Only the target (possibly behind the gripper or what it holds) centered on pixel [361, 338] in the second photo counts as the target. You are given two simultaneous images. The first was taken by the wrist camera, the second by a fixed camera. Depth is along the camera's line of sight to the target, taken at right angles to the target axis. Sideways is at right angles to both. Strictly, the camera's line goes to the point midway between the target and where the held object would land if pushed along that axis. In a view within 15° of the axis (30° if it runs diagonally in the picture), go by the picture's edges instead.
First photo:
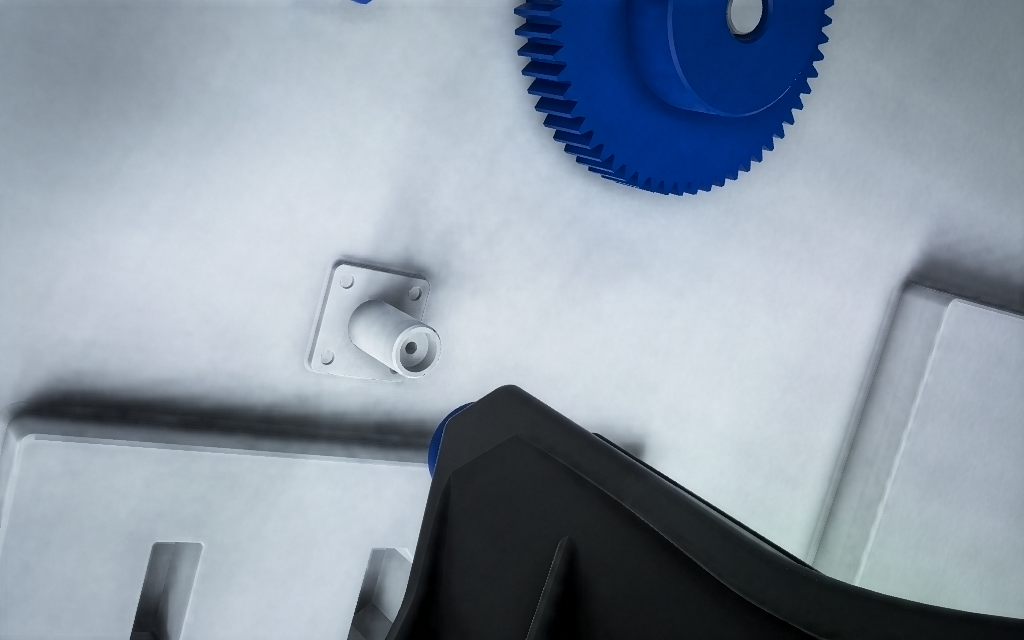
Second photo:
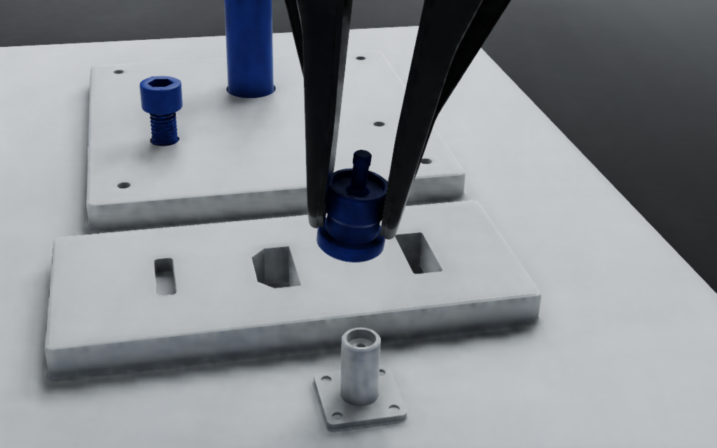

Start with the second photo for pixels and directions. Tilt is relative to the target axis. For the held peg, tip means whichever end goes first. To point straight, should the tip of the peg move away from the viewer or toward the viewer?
toward

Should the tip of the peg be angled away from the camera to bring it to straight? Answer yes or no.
no

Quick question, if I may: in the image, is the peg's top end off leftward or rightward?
It is off 6° rightward.

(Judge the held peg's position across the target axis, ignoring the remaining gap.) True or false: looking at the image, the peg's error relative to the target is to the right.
False

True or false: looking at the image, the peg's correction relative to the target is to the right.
True

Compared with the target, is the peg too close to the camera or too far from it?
Too far

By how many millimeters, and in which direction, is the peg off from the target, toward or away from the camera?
8.1 mm away from the camera
